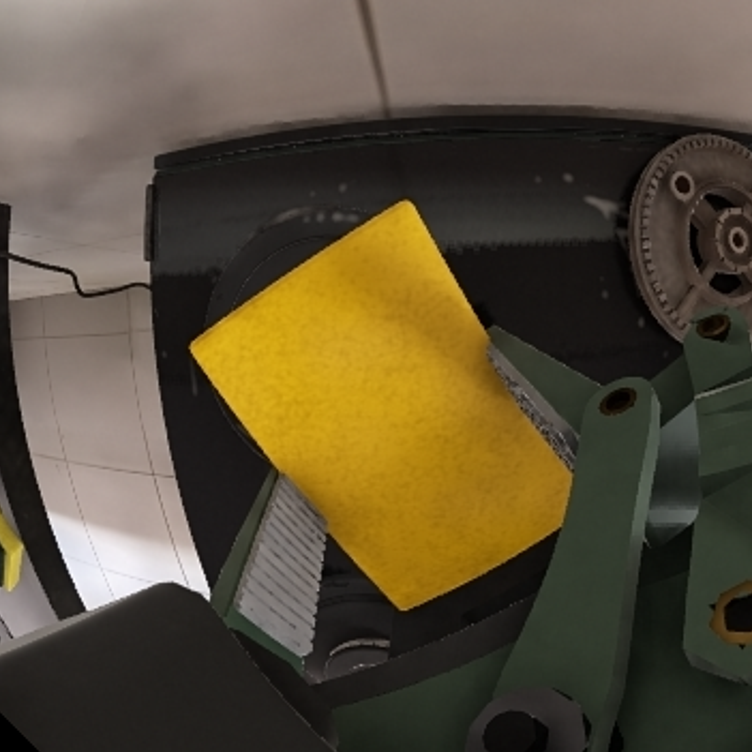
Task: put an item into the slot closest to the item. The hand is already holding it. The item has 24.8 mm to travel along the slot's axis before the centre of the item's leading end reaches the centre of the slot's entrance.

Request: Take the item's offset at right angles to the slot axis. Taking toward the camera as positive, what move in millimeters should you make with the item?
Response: 7 mm

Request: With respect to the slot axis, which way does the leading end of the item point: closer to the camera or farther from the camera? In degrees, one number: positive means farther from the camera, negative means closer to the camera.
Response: +5.1
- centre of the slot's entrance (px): (553, 582)
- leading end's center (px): (492, 551)
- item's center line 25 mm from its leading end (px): (456, 507)
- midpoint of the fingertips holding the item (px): (398, 417)
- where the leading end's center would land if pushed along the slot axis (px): (525, 590)
